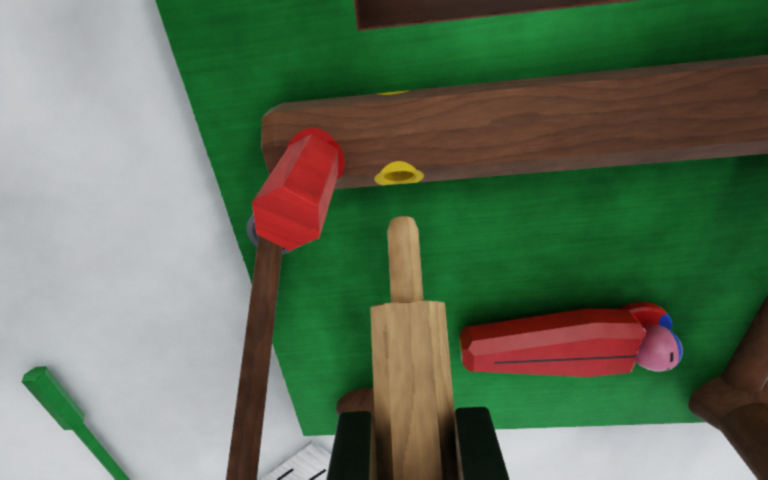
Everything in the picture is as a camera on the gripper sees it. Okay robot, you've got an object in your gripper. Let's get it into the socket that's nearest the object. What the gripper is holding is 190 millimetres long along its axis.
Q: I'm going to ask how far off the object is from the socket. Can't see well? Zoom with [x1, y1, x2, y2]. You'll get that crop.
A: [220, 120, 500, 400]
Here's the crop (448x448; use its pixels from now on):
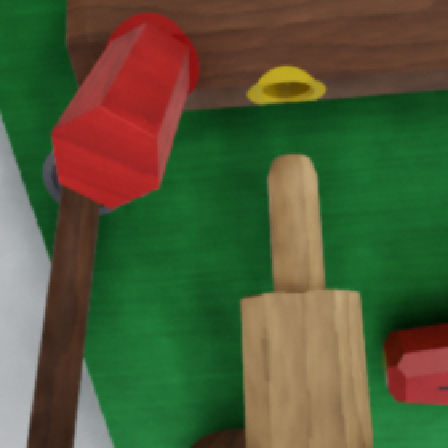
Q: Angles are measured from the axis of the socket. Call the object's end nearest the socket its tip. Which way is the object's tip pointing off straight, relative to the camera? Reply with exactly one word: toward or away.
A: away
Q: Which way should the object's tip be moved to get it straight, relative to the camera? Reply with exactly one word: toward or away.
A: toward
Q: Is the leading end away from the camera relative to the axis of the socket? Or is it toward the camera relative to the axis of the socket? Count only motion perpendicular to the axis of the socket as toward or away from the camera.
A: Toward
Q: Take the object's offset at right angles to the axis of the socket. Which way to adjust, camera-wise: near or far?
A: Far.
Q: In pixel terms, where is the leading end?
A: [291, 159]
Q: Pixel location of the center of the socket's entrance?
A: [286, 92]
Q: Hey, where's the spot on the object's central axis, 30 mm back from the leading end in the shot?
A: [303, 349]
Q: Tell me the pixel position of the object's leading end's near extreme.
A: [290, 152]
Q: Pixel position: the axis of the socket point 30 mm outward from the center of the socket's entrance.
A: [296, 261]
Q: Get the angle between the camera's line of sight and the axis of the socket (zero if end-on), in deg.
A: 69.3 degrees
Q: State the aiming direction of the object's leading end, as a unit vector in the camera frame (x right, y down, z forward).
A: [-0.05, -0.96, 0.27]
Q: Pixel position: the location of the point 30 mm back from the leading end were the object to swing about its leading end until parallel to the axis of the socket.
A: [303, 348]
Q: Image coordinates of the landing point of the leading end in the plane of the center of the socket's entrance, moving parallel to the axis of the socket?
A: [286, 78]
